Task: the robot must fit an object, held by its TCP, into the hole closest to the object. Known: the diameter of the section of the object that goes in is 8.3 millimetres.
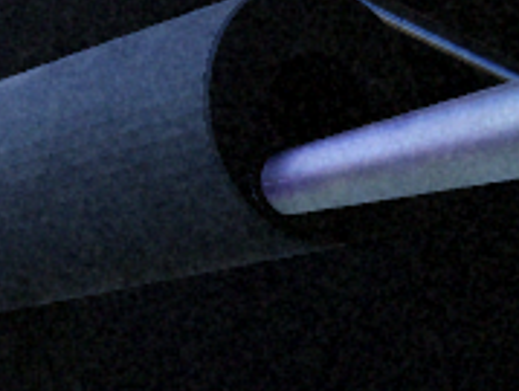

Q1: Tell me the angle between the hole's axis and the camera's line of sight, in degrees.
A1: 39
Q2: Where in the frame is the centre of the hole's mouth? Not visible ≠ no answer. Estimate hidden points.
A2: [318, 111]
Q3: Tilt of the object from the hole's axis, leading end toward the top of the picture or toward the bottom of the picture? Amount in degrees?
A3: 1° up
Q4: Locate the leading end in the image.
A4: [278, 183]
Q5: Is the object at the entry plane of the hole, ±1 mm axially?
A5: yes
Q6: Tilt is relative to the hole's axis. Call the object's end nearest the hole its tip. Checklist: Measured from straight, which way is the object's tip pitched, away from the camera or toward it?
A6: The tip is pitched 2° toward the camera.
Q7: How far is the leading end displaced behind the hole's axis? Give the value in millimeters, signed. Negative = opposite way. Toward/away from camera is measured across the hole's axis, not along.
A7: -6
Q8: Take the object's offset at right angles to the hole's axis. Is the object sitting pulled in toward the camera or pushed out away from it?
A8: Pulled in toward the camera, 6 mm.
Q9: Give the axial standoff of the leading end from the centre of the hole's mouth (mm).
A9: 0
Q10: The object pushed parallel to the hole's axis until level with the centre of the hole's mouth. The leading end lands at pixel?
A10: [276, 183]
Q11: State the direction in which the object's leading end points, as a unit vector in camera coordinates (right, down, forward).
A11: [-0.58, 0.13, 0.81]
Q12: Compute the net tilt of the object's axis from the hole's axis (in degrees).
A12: 2
